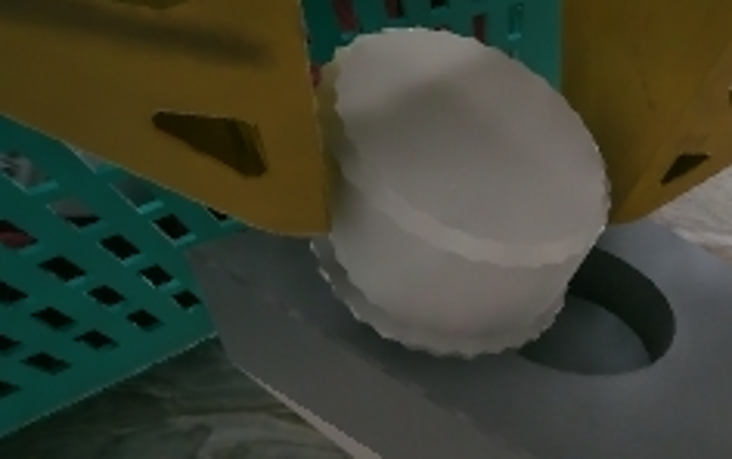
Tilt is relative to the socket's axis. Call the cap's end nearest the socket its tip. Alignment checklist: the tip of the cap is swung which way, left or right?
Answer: left
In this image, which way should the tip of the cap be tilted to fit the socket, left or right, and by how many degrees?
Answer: Right, 11 degrees
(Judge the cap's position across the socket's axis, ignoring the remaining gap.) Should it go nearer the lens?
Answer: No
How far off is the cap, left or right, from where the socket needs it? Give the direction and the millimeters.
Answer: 18.3 mm left
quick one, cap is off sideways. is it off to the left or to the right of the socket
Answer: to the left
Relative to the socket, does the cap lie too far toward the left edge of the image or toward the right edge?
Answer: It lies too far toward the left edge.
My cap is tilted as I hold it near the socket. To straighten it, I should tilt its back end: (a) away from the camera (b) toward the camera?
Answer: a
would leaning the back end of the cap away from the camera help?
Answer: yes
